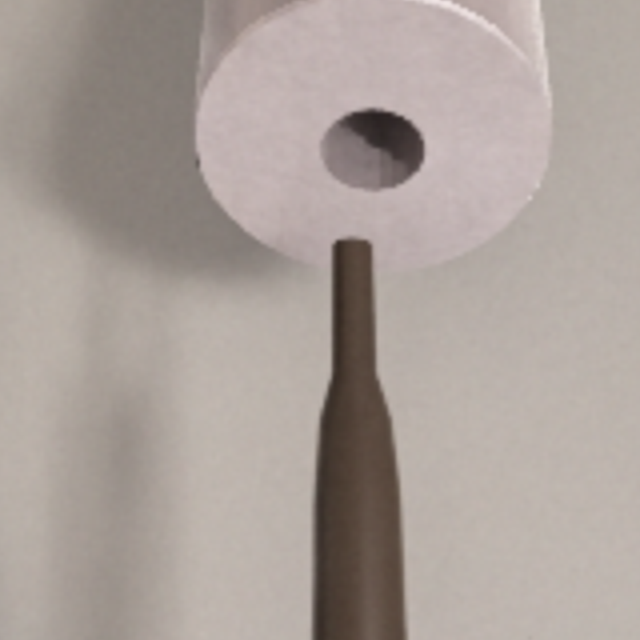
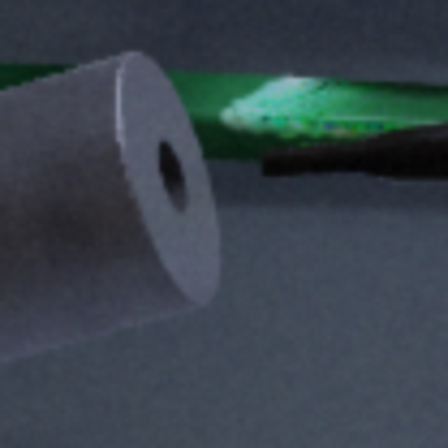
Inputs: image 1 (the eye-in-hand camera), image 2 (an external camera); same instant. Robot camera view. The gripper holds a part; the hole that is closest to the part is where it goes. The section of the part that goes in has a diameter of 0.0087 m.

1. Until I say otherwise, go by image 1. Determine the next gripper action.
Tilt the part's back end 18.2° towards the camera, pivoting on its leading end. Shift the part 0.0020 m right. Then guide it straight in.
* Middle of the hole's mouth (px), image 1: [372, 151]
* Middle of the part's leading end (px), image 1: [352, 246]
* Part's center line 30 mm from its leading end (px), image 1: [358, 549]
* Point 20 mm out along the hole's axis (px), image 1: [373, 301]
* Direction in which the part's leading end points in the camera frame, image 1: [-0.02, -0.98, 0.21]
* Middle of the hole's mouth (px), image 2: [173, 177]
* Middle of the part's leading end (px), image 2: [261, 163]
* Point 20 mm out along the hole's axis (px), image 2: [309, 137]
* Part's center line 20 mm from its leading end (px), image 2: [406, 154]
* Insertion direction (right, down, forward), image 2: [-0.95, 0.28, 0.12]
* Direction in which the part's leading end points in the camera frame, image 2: [-0.99, 0.05, -0.10]
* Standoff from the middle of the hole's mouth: 0.0128 m
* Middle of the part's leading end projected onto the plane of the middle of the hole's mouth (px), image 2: [173, 189]
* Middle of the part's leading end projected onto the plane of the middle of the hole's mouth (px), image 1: [353, 153]
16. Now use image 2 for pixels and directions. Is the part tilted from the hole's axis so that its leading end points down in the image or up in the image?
Up
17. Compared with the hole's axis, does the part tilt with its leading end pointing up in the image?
Yes
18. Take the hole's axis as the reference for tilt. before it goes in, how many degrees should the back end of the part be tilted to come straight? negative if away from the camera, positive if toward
+13.4°
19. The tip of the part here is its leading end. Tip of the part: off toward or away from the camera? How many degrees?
Toward, 13.4°
